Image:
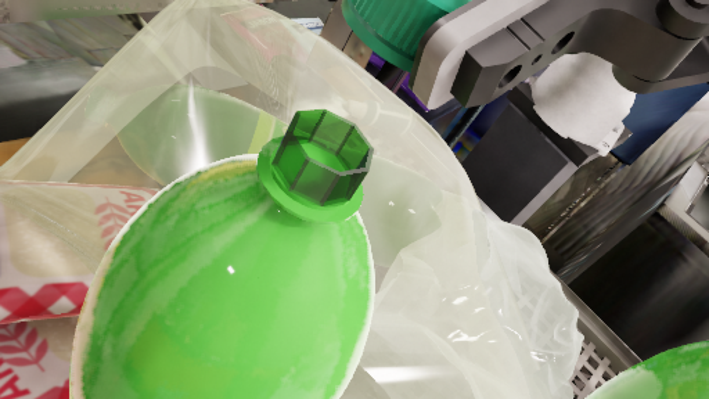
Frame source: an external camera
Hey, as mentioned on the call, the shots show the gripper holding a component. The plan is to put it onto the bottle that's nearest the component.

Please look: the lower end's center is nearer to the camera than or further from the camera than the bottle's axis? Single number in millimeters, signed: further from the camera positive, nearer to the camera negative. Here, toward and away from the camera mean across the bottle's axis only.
2.7
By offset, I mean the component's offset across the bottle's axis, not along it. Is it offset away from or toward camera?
Away
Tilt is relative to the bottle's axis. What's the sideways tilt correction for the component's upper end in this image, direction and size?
Left, 2°
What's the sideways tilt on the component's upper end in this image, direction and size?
Right, 2°
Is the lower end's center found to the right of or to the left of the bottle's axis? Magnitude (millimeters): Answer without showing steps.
right, 1.2 mm
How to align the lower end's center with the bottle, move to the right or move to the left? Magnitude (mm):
left, 1.2 mm
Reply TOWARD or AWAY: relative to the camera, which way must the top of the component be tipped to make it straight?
TOWARD
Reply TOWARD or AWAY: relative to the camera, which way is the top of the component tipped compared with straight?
AWAY
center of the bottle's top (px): (332, 140)
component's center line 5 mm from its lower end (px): (410, 17)
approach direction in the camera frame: [-0.43, 0.63, 0.65]
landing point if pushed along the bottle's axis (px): (339, 137)
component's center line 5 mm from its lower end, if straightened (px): (409, 16)
